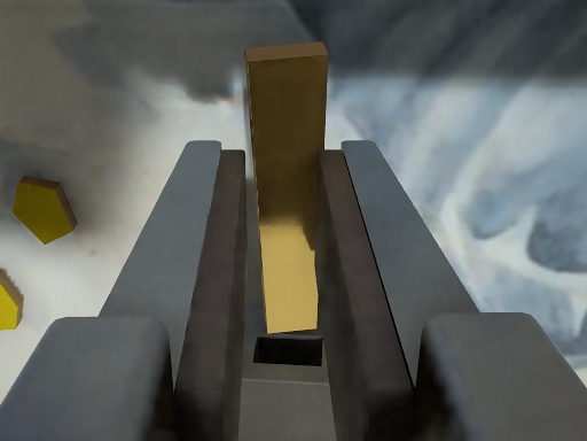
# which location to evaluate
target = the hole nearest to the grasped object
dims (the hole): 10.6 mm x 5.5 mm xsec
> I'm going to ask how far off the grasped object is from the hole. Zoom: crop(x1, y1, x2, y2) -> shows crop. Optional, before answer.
crop(160, 80, 460, 380)
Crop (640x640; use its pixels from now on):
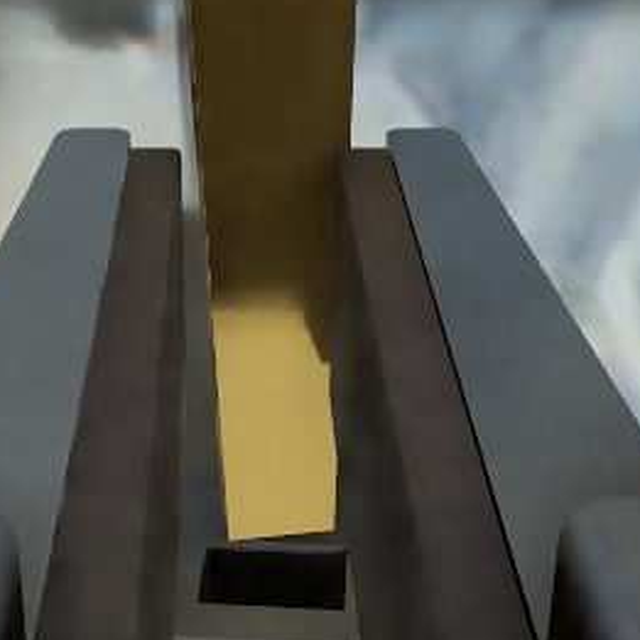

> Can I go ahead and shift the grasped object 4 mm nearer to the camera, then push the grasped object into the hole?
No. Tilt the grasped object's rear end 8° nearer to the camera, pivoting on its leading end. Turn it 14° clockwise, as seen from its rear end. Then make that move, and slide it straight in.

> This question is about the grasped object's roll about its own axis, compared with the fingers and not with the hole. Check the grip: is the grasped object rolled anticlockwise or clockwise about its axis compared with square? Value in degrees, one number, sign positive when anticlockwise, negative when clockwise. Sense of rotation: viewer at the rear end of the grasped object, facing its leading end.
8

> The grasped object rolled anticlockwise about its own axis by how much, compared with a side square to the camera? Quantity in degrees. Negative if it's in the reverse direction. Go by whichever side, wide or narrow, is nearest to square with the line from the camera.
9

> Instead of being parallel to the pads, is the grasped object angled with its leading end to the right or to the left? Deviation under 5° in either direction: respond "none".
none
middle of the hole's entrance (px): [273, 574]
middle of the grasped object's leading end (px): [277, 518]
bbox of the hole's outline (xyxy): [197, 538, 347, 610]
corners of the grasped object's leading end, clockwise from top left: [222, 508], [324, 494], [334, 529], [229, 543]
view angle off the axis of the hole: 33°
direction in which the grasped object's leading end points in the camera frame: [0.01, 0.78, 0.62]
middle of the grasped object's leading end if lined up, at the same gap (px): [273, 569]
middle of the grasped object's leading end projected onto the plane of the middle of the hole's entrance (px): [277, 523]
